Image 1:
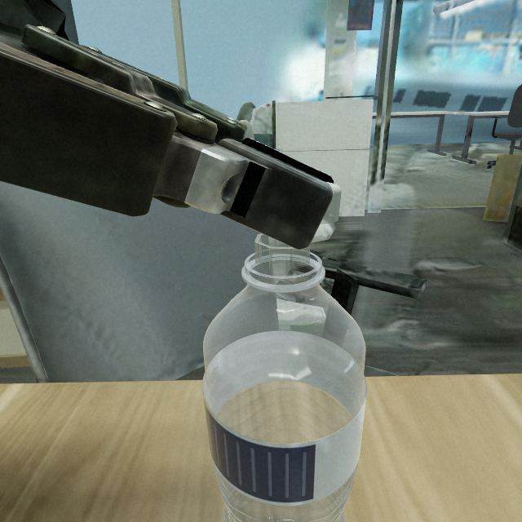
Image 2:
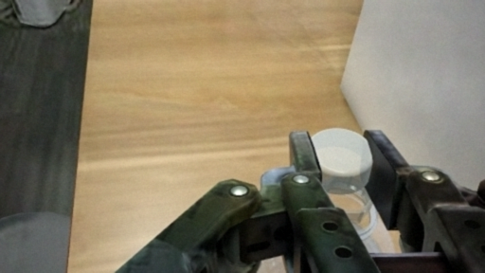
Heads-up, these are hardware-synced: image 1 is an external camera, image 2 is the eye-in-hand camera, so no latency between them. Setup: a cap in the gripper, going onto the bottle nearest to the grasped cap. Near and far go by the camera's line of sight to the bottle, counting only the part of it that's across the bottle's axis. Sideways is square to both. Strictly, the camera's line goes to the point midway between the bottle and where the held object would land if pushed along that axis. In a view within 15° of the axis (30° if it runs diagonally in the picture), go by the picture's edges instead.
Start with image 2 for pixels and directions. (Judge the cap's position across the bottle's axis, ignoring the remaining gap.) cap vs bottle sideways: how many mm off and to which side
7 mm, left

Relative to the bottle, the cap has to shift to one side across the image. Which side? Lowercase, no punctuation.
right

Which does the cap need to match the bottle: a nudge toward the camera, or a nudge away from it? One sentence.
It needs a nudge toward the camera.

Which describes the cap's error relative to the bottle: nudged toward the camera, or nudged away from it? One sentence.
It's nudged away from the camera.

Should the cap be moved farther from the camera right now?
No

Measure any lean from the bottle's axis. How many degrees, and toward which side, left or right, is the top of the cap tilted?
6 degrees, left

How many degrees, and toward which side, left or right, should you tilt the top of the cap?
6 degrees, right
